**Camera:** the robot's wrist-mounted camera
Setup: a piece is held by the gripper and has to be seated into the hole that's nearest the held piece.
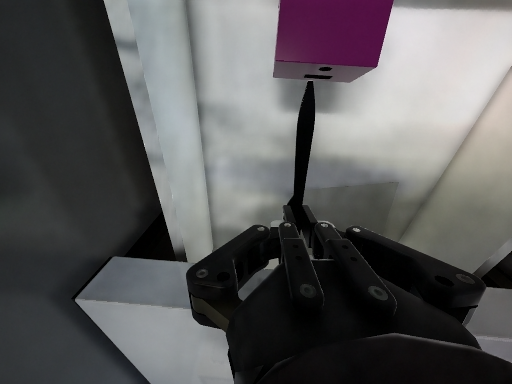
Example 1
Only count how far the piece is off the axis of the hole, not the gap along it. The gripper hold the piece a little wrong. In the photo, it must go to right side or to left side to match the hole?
Right side

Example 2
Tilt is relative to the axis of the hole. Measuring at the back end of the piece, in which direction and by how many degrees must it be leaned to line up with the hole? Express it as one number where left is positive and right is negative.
+3°

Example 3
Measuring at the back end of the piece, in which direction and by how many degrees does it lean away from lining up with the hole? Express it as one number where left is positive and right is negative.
-3°

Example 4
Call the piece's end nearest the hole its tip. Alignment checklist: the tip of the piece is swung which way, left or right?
left

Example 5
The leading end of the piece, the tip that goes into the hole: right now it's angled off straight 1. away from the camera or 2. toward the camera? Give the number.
2

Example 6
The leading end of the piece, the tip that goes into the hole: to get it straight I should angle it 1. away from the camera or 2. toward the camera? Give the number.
1
